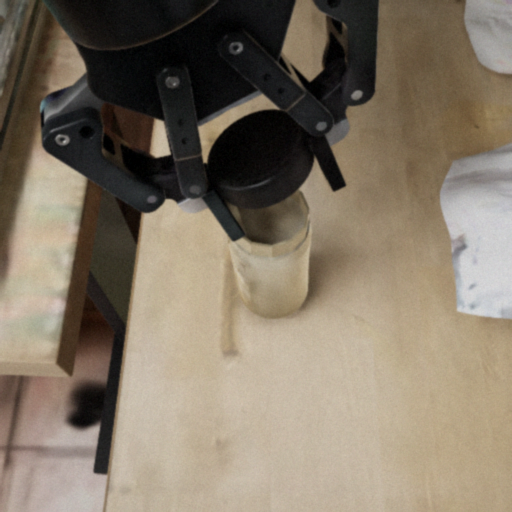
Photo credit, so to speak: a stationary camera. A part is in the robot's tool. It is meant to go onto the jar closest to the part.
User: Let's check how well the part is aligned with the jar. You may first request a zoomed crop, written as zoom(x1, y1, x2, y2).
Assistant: zoom(150, 70, 350, 270)
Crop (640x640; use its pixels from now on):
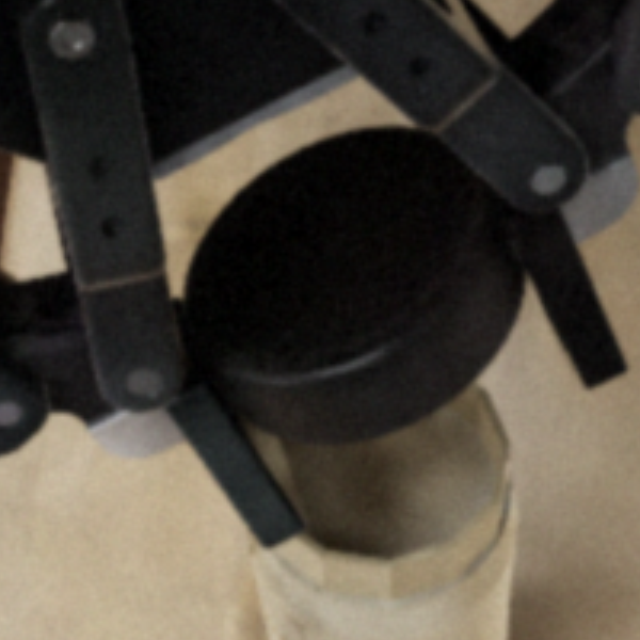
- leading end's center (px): (371, 316)
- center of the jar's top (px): (380, 453)
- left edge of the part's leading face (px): (222, 361)
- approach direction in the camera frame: [0.03, 0.45, 0.89]
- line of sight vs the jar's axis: 31°
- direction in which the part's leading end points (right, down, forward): [0.38, 0.55, 0.74]
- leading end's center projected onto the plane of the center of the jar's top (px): (376, 451)
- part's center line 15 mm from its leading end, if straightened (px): (369, 255)

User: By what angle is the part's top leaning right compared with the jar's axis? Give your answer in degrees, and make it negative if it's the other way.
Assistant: -20

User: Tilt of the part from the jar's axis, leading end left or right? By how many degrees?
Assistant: right, 20°

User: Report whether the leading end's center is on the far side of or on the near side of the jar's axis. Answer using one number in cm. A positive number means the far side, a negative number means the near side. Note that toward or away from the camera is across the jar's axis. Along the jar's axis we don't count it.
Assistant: +0.04

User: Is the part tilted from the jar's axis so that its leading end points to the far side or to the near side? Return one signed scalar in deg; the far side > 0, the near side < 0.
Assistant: -10

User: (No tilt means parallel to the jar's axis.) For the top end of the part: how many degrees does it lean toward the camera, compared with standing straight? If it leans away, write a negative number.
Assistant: -10°
